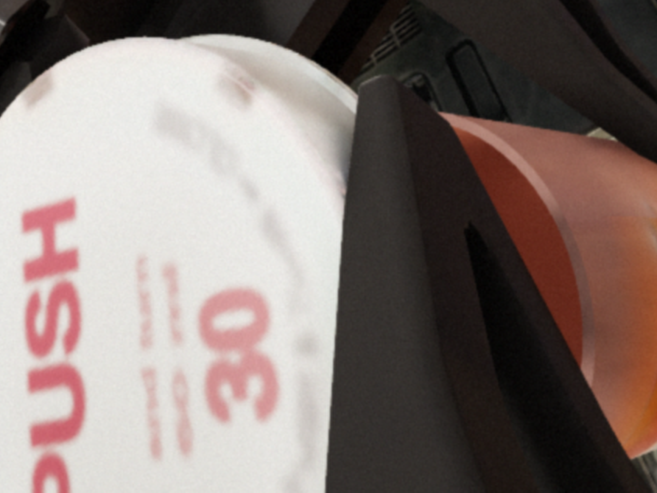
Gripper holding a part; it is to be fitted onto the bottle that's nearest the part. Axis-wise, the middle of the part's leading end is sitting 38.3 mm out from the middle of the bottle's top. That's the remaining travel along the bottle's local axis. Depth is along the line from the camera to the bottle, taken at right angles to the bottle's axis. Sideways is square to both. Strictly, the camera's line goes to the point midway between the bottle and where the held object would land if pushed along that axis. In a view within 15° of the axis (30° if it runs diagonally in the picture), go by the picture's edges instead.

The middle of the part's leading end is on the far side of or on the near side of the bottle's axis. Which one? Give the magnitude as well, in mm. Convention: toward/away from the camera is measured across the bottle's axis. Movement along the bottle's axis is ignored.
far side, 0.2 mm
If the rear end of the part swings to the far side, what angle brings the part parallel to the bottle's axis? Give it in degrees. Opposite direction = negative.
13
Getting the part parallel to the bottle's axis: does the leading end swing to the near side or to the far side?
near side
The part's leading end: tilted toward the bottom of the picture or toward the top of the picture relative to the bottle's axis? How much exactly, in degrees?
up, 6 degrees
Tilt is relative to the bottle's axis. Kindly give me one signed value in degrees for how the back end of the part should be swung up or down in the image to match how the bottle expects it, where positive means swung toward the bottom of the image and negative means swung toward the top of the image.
-6°
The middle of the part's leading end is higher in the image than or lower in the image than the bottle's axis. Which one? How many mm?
higher, 0.5 mm
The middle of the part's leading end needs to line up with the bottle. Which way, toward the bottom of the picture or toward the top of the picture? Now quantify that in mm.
down, 0.5 mm
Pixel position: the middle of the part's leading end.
(204, 306)
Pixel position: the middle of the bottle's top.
(420, 295)
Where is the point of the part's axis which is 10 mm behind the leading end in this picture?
(144, 322)
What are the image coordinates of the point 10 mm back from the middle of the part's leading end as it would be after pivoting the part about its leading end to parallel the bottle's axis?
(129, 312)
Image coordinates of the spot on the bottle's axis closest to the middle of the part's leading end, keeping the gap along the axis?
(206, 312)
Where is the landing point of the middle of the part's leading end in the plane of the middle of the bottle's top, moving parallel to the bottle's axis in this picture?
(418, 291)
